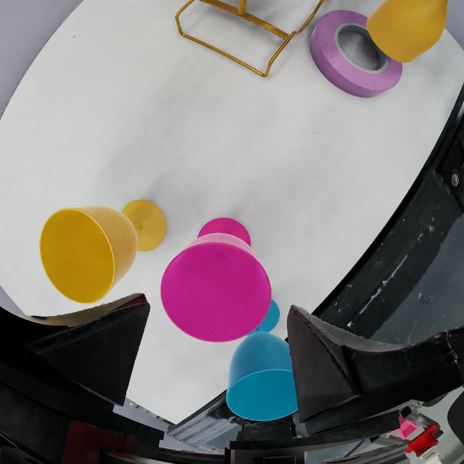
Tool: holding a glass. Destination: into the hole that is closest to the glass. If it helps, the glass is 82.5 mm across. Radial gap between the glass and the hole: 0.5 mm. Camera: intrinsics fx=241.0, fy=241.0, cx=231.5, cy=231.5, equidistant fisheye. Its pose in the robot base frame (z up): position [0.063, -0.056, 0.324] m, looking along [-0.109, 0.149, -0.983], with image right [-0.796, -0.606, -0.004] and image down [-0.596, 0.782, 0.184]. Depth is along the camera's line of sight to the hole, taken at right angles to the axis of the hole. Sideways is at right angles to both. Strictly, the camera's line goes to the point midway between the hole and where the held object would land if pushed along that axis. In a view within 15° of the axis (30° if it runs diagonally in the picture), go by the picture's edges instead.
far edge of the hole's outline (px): (374, 36)
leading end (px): (392, 36)
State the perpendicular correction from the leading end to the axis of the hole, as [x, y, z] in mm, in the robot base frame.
[19.0, 6.6, 0.0]
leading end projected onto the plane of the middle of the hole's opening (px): (374, 53)
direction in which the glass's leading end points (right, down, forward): [0.02, -0.19, 0.98]
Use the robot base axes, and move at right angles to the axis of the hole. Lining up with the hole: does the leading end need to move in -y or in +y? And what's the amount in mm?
Hard to tell from this view: probably between 2.0 mm -y and 9.0 mm +y. I'd look again from closer, or from another side.
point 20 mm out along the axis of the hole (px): (369, 40)
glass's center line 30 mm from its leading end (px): (404, 26)
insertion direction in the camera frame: [0.00, -0.18, 0.98]
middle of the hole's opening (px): (362, 46)
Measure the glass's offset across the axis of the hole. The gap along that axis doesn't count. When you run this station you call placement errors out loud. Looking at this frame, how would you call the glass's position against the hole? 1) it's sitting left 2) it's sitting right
2
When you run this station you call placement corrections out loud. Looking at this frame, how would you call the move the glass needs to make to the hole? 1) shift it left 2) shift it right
1
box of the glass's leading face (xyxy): [366, 13, 416, 63]
